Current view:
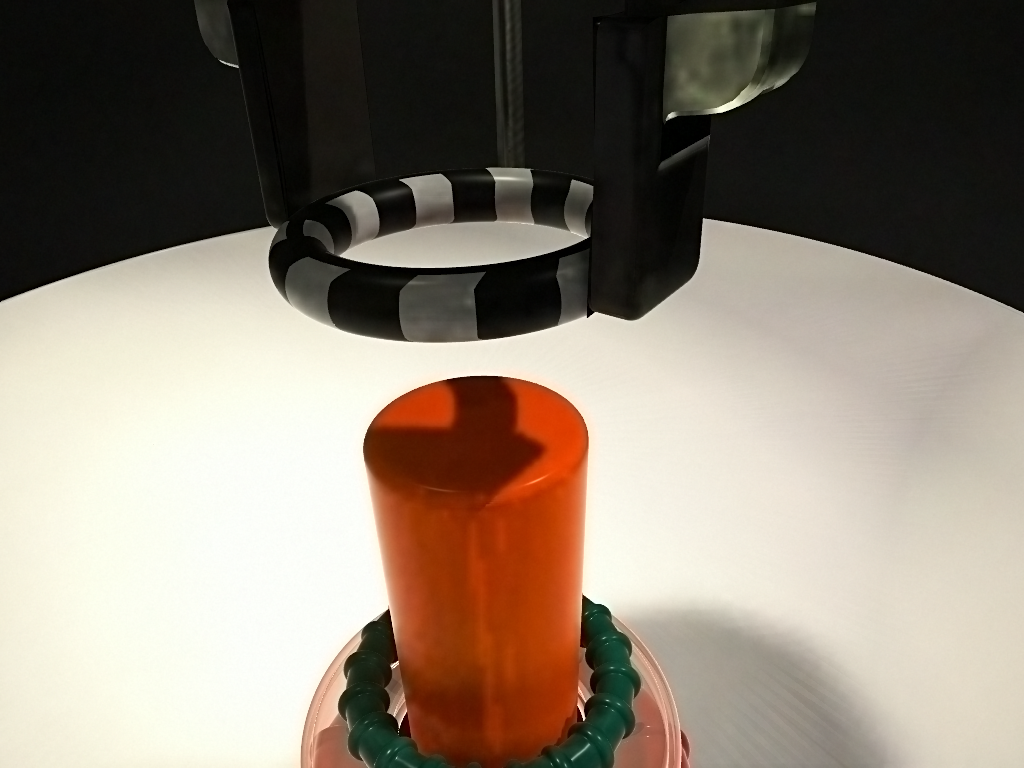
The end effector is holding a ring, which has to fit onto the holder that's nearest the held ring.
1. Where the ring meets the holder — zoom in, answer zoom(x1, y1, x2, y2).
zoom(140, 140, 640, 640)
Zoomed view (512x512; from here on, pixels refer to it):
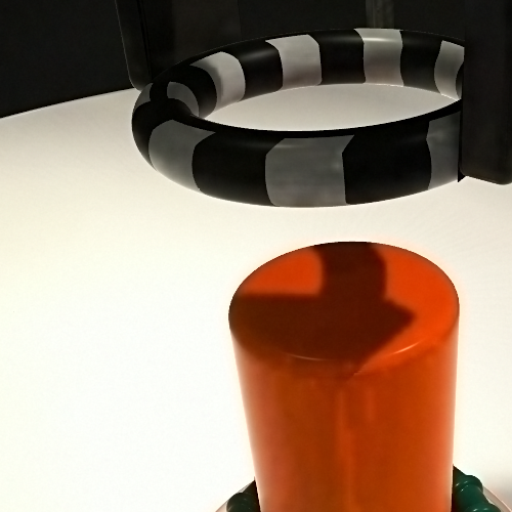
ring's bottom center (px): (332, 134)
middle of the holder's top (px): (343, 290)
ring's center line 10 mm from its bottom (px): (327, 73)
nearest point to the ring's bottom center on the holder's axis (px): (333, 139)
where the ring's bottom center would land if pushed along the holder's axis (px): (341, 283)
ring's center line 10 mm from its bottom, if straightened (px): (328, 73)
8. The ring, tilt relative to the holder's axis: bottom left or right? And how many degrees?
right, 1 degree
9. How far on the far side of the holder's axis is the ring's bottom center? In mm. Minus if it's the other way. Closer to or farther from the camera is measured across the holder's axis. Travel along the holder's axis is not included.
2.2
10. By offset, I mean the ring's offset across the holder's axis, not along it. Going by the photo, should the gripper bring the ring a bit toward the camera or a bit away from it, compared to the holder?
A bit toward the camera, 2.2 mm.
